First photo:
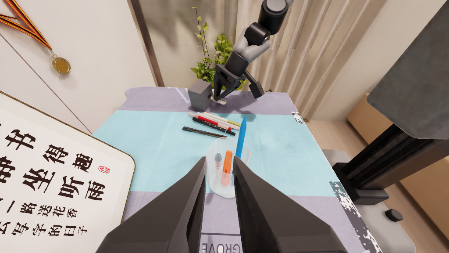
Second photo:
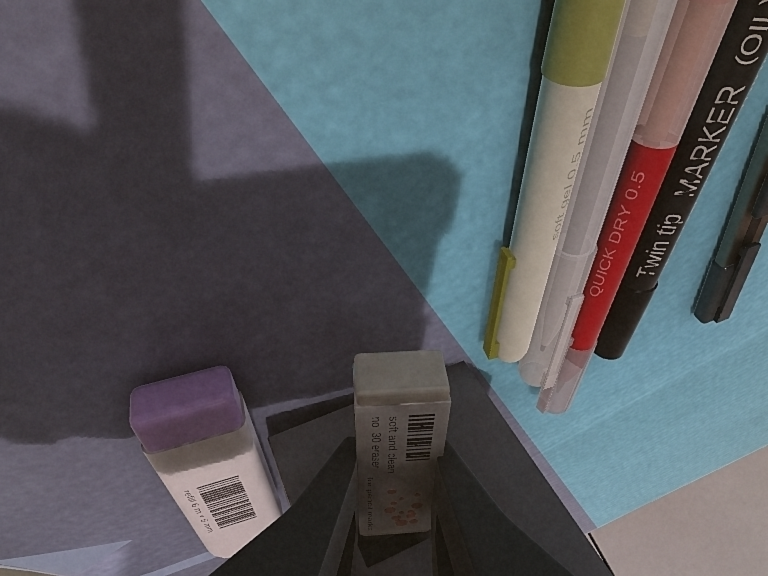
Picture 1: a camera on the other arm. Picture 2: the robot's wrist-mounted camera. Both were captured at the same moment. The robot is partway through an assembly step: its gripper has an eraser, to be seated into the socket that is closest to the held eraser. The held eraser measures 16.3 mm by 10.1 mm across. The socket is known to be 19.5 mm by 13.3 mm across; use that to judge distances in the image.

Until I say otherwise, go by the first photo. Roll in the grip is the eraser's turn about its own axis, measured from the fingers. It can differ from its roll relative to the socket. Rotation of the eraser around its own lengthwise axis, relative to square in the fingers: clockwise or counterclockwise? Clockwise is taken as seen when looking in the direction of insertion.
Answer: counterclockwise

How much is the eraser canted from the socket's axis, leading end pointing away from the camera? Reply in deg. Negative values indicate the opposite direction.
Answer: -1

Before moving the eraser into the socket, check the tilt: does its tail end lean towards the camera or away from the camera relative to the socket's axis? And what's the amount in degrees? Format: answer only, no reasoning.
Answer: away, 1°

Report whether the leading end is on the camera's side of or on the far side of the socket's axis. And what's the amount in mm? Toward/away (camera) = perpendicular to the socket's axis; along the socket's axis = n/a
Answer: camera's side, 0.6 mm

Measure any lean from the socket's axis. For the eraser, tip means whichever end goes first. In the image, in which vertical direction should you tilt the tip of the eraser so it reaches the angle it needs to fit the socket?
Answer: Down

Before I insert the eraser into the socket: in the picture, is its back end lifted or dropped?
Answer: Dropped

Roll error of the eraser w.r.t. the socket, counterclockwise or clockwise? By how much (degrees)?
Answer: clockwise, 20°

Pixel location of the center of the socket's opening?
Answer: [209, 96]

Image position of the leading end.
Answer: [211, 96]

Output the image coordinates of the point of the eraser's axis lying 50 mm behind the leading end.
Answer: [225, 102]

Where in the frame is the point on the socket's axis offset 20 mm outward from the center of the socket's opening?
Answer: [214, 98]

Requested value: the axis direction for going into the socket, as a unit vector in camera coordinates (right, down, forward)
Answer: [-0.88, -0.34, 0.32]

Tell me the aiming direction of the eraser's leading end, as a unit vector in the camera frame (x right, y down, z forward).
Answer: [-0.86, -0.42, 0.29]

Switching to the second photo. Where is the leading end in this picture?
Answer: [393, 514]

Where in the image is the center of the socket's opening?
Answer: [392, 524]

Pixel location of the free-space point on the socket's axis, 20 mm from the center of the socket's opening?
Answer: [393, 489]

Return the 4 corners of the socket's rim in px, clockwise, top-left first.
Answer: [345, 516], [415, 484], [440, 532], [367, 568]

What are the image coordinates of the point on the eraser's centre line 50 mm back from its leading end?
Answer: [400, 373]

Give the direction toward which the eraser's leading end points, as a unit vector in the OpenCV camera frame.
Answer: [-0.01, 0.76, 0.65]

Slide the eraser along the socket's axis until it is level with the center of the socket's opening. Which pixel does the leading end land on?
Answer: [393, 530]

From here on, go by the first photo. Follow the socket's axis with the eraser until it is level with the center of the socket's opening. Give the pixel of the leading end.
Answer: [209, 96]

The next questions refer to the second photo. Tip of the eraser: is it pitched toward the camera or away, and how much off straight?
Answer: Toward, 5°
